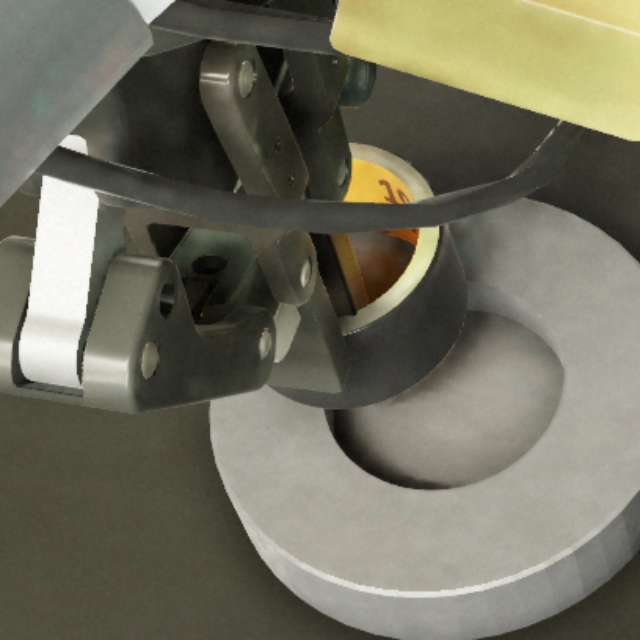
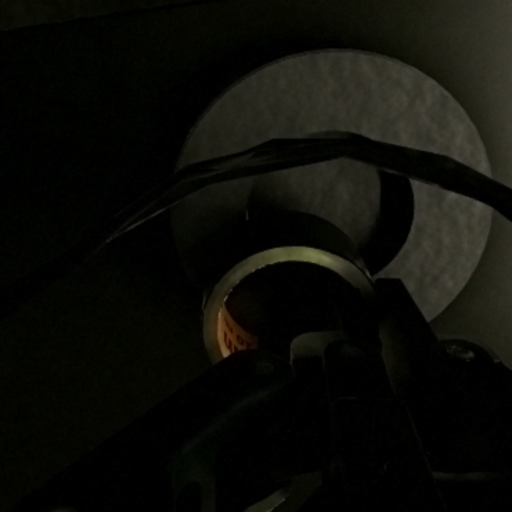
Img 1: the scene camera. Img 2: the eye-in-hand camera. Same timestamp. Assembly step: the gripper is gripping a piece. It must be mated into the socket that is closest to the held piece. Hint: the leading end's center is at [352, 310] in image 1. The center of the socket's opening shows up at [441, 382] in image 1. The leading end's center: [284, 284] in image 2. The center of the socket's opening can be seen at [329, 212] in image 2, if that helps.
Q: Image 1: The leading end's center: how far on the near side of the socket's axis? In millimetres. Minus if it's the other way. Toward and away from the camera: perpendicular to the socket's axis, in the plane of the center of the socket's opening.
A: -22.3
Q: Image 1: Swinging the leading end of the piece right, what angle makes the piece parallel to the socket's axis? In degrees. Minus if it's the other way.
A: -1
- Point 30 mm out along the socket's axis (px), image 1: [414, 296]
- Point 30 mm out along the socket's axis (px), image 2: [345, 251]
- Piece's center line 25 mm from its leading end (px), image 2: [290, 327]
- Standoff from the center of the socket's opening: 1.5 mm
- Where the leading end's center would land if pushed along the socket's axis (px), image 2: [284, 282]
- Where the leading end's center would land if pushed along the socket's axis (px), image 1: [354, 314]
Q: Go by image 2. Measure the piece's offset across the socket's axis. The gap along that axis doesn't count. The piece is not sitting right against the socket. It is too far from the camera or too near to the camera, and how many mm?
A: Too far from the camera, by 17.9 mm.
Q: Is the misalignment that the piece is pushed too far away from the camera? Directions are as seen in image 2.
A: Yes
